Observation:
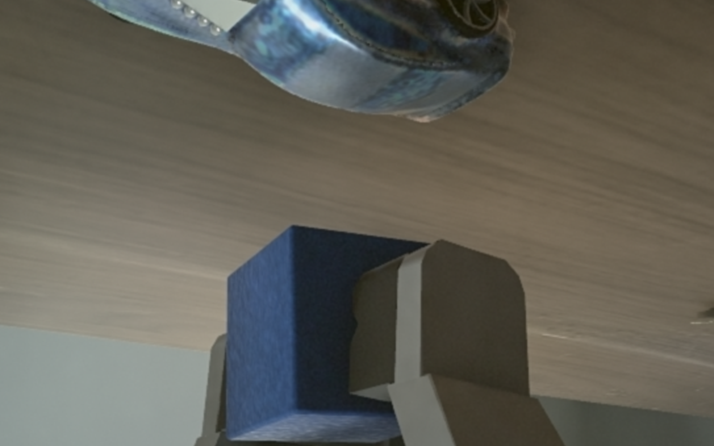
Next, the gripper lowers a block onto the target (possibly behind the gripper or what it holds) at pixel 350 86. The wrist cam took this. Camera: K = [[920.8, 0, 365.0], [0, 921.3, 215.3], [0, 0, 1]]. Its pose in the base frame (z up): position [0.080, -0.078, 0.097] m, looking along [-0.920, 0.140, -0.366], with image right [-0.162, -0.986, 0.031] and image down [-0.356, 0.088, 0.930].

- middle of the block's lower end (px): [334, 260]
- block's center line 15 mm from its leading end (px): [337, 360]
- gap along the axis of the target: 32.0 mm
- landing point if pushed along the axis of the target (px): [330, 73]
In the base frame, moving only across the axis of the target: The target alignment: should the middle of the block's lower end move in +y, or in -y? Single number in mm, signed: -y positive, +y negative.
2.4
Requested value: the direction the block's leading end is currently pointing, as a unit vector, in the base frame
[0.02, 0.01, -1.00]
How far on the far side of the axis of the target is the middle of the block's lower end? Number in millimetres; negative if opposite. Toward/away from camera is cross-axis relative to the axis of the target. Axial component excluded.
-4.5
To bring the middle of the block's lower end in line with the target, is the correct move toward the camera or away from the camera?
away
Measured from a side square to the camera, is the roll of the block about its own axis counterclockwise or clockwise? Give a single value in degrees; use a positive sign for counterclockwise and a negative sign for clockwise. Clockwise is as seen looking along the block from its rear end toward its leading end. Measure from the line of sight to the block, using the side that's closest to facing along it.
-27
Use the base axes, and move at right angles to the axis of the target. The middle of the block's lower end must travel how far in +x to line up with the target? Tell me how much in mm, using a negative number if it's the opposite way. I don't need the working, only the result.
-5.0
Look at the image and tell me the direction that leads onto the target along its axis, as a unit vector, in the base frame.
[0.00, 0.00, -1.00]
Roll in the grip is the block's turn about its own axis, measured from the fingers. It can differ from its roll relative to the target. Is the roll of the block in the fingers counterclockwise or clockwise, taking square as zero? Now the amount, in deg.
counterclockwise, 10°
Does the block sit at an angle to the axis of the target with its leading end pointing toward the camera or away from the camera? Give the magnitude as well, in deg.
toward, 1°
